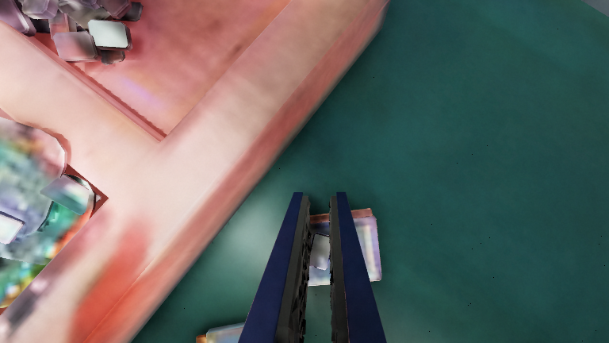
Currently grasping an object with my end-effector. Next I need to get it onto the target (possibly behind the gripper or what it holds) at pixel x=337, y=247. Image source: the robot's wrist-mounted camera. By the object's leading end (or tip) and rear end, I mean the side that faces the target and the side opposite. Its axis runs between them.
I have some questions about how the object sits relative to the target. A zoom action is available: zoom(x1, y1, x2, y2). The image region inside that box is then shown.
zoom(190, 123, 410, 343)
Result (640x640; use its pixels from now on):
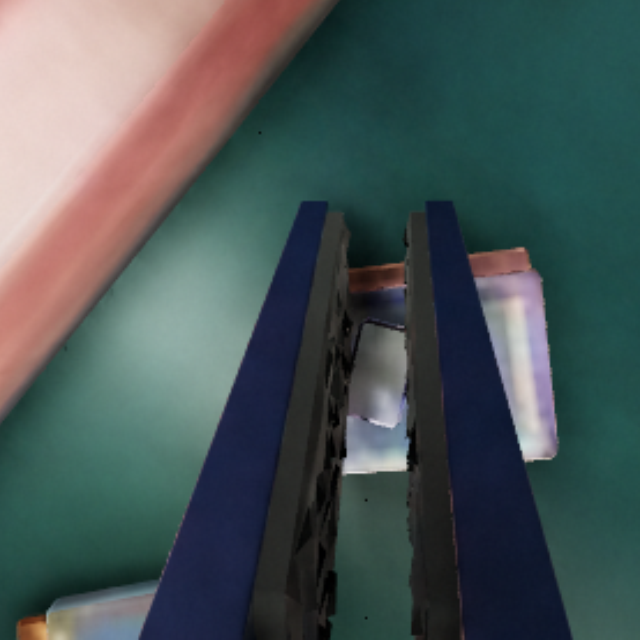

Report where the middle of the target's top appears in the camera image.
x=428, y=363

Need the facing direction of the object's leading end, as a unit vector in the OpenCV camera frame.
[0.10, 0.17, 0.98]

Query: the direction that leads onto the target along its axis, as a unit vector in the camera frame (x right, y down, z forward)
[-0.03, 0.19, 0.98]

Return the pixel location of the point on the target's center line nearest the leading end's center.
x=432, y=366

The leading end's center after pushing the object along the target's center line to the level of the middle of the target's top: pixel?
x=377, y=366

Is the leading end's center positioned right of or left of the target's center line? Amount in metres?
left, 0.0078 m

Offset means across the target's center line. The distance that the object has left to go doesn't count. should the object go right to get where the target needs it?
yes

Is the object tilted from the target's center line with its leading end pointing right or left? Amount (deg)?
right, 8°

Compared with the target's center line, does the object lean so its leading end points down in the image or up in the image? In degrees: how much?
up, 1°

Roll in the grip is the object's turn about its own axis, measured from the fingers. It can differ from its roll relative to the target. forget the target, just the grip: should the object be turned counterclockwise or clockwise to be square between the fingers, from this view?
counterclockwise

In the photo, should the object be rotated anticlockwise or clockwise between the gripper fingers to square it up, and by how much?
It should be rotated 14° anticlockwise between the fingers.
